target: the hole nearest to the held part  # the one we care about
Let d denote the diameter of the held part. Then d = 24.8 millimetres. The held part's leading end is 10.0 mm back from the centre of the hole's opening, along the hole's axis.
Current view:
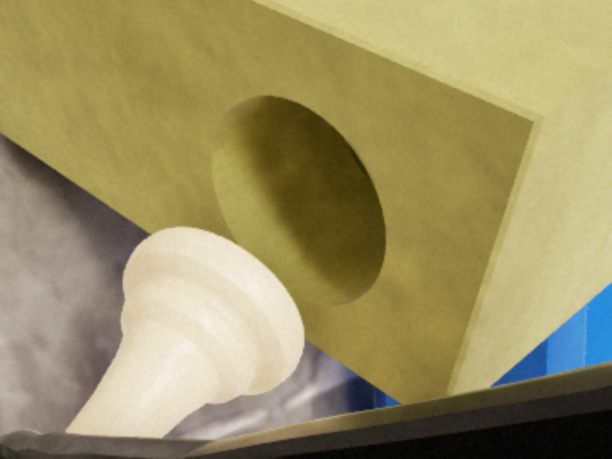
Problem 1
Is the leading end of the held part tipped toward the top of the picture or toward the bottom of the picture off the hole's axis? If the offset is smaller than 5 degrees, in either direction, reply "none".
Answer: Up
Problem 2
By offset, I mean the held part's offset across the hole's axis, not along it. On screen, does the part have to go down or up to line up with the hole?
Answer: Up
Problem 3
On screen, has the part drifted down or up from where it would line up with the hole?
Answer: Down
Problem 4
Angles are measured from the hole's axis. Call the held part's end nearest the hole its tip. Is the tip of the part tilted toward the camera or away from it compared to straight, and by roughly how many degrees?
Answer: Away from the camera, 3.1°
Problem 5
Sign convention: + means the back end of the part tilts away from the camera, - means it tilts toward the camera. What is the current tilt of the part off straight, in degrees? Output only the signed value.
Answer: -3.1
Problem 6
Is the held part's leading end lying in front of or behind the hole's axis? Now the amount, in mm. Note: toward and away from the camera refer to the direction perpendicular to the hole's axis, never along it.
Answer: Behind, 9.2 mm
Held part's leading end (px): (220, 302)
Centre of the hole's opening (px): (291, 206)
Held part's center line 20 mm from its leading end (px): (127, 414)
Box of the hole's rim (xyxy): [211, 95, 386, 305]
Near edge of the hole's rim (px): (359, 157)
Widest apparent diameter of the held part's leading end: 197 px
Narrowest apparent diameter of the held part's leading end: 109 px
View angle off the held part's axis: 56.9 degrees
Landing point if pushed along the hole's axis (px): (275, 264)
